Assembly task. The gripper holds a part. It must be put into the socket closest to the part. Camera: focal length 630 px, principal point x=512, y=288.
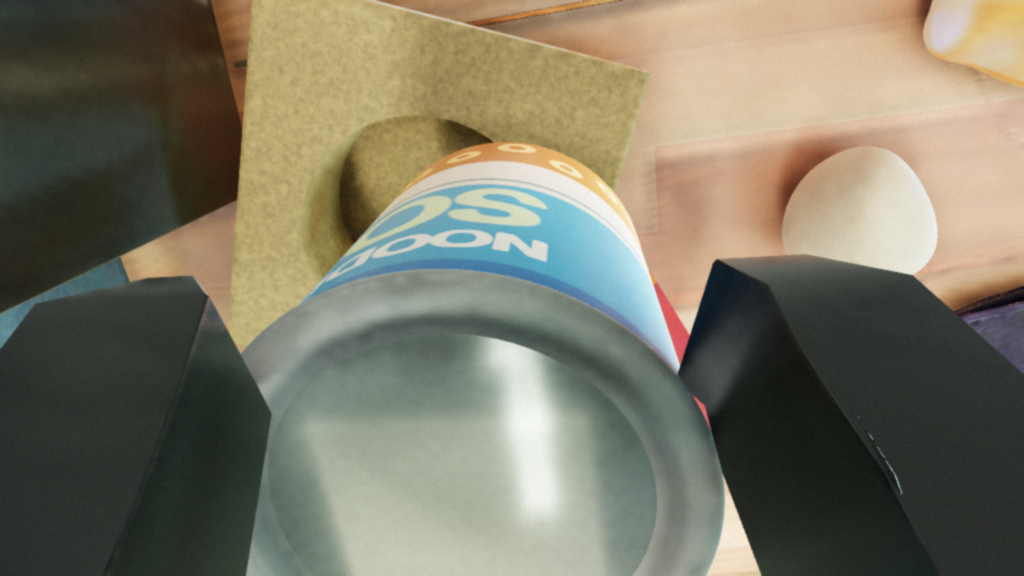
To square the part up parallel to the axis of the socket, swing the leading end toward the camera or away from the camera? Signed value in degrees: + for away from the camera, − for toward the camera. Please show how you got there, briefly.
Leading end at x=508, y=274
50 mm back along its center line: x=484, y=384
If it were straight, that would be at x=505, y=380
The difference has a component of 9.2 px away from the camera
At about 5.14 px/mm, that's 9.2 / 5.14 = 1.8 mm
Its rear end leans asin(1.8 / 50) = 2° that way, so its leading end points toward the camera
=> 2
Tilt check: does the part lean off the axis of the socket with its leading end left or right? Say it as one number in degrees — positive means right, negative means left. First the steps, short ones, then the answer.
Leading end at x=508, y=274
50 mm back along its center line: x=484, y=384
If it were straight, that would be at x=505, y=380
The difference has a component of 18.0 px left
At about 5.86 px/mm, that's 18.0 / 5.86 = 3.1 mm
Its rear end leans asin(3.1 / 50) = 4° that way, so its leading end points right
=> 4
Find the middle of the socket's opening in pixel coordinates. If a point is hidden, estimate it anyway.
x=422, y=239
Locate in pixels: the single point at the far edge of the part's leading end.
x=479, y=381
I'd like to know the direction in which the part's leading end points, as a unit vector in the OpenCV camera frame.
[0.08, -0.40, 0.91]
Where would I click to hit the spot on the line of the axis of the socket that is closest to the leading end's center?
x=410, y=265
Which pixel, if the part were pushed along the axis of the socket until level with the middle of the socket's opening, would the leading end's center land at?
x=509, y=247
